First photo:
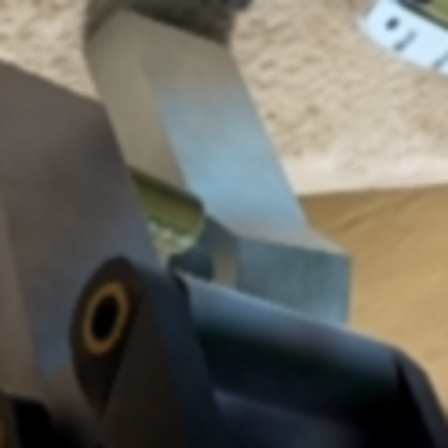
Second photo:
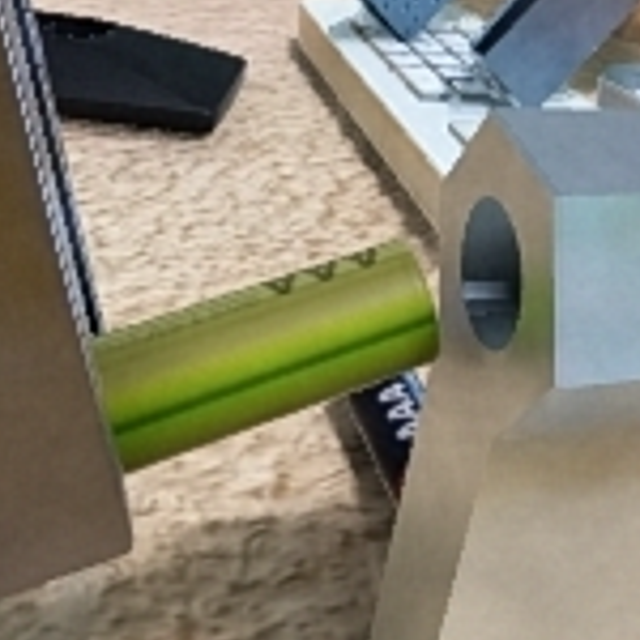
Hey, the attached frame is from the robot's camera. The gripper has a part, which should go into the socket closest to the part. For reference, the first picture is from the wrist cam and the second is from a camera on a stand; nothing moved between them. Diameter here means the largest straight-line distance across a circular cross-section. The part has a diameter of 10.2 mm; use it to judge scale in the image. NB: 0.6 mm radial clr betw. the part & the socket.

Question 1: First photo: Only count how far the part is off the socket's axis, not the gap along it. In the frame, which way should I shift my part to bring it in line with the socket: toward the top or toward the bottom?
bottom

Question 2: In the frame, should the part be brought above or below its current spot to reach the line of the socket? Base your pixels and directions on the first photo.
Below

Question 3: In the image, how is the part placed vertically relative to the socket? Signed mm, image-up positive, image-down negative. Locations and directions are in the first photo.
+8.4 mm

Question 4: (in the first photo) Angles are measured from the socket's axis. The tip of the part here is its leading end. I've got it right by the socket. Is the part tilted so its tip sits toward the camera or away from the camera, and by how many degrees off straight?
Tip toward the camera, 12.8°

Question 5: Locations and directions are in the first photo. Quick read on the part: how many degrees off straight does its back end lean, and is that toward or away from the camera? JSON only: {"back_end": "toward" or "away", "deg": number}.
{"back_end": "away", "deg": 12.8}

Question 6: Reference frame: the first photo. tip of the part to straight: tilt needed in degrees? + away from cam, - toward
+12.8°

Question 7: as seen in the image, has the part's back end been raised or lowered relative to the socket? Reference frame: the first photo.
it's been raised.

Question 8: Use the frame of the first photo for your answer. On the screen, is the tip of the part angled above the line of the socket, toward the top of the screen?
No

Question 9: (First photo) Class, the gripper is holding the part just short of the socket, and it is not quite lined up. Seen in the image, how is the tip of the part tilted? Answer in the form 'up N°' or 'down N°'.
down 10.8°
